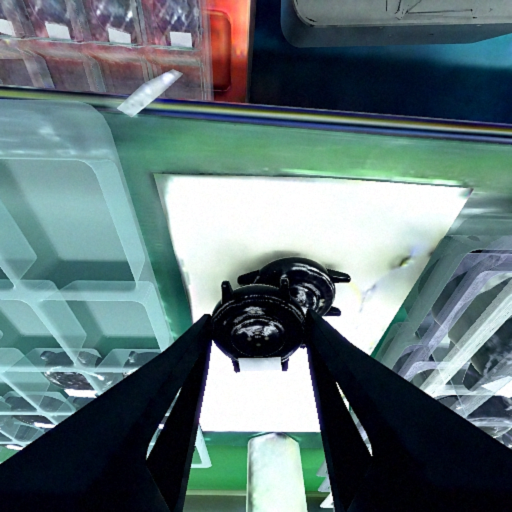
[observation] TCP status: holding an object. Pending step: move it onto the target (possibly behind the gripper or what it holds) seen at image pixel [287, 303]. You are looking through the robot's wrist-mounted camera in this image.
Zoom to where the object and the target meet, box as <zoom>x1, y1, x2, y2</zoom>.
<zoom>150, 200, 370, 420</zoom>
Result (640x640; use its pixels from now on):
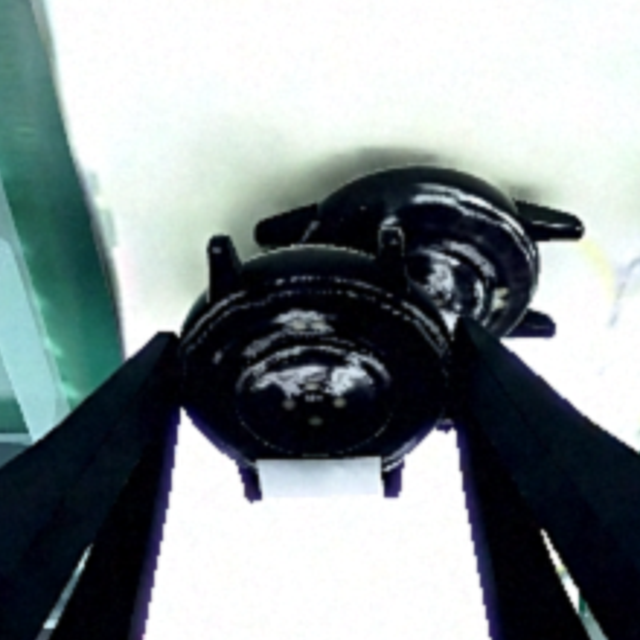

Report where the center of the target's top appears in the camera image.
(400, 300)

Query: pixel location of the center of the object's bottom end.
(314, 348)

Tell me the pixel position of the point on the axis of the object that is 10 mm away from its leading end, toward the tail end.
(314, 393)

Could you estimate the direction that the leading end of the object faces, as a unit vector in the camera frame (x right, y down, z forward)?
[0.01, -0.46, 0.89]

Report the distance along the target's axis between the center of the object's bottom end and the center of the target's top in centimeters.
0.63 cm

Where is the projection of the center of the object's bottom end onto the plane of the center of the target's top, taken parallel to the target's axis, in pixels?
(314, 319)

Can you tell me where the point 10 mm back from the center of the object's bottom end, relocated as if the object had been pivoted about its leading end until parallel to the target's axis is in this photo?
(315, 398)

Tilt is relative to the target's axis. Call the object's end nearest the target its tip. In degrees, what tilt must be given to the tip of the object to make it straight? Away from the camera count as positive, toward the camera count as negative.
-7°

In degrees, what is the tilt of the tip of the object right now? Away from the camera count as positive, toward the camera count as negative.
+7°

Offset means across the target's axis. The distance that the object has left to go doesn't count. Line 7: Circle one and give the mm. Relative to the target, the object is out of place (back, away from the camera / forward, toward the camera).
Back, away from the camera, 3.4 mm

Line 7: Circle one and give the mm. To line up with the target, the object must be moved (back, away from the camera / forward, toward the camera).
Forward, toward the camera, 3.4 mm

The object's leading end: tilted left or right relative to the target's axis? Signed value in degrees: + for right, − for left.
0
